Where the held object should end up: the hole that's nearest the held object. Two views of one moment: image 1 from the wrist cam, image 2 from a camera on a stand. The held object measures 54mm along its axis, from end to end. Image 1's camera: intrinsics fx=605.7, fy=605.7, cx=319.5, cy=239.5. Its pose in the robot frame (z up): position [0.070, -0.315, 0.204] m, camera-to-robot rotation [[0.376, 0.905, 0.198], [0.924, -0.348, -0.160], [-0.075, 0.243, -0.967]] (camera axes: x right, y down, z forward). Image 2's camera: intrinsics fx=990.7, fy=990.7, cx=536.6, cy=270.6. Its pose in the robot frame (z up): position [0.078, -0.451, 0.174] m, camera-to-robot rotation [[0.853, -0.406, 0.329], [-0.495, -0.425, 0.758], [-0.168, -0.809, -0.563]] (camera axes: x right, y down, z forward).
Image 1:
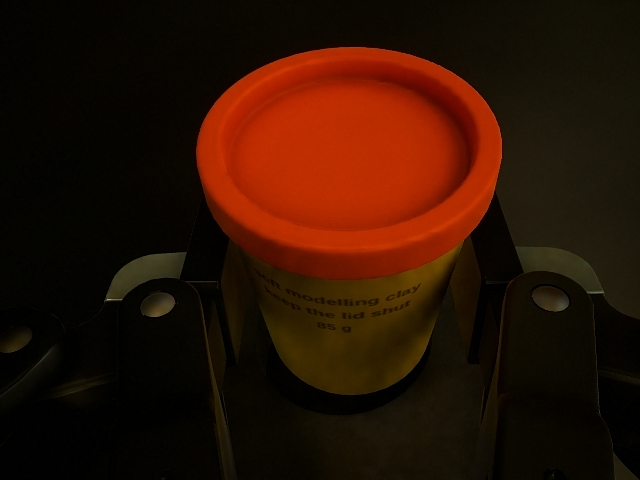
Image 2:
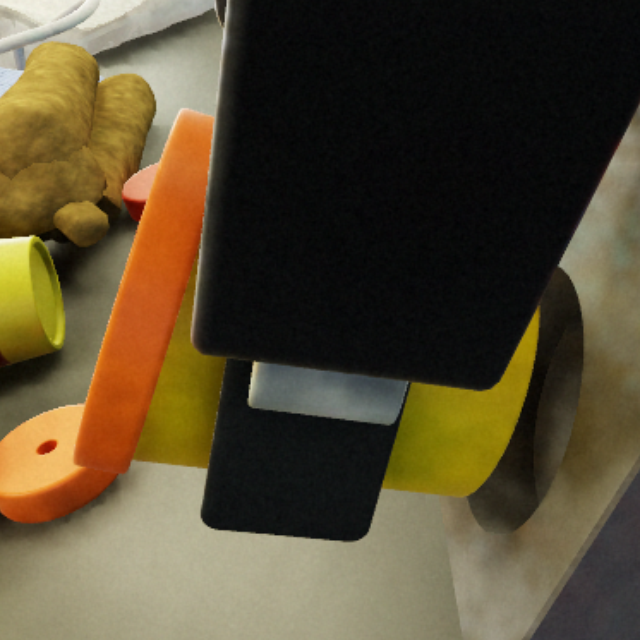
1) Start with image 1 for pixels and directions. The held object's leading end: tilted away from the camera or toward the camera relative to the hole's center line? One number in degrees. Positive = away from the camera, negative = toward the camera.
1
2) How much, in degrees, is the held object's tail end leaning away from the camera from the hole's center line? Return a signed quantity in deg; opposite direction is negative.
-1
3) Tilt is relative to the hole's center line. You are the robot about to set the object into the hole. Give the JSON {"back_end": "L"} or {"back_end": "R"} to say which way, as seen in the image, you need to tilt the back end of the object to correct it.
{"back_end": "L"}
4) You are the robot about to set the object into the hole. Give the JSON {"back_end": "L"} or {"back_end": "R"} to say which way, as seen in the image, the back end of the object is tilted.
{"back_end": "R"}
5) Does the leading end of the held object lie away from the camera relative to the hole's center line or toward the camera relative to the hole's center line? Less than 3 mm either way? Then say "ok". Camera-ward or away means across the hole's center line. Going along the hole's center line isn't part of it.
ok
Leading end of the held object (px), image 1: x=350, y=319
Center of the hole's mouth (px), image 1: x=342, y=329
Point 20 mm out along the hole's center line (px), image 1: x=334, y=275
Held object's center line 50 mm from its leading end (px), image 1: x=347, y=150
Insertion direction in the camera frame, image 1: [0.12, 0.67, 0.73]
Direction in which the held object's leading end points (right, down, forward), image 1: [0.05, 0.66, 0.75]
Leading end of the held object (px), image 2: x=488, y=378
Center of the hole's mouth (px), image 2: x=517, y=396
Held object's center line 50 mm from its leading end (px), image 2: x=160, y=293
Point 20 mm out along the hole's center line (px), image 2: x=396, y=373
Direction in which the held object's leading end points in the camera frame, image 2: [0.90, 0.27, 0.34]
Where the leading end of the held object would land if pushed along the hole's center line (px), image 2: x=516, y=383
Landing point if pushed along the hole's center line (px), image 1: x=351, y=331
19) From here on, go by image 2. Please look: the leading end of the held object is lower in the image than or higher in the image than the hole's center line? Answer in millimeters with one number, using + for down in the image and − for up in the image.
-1.9
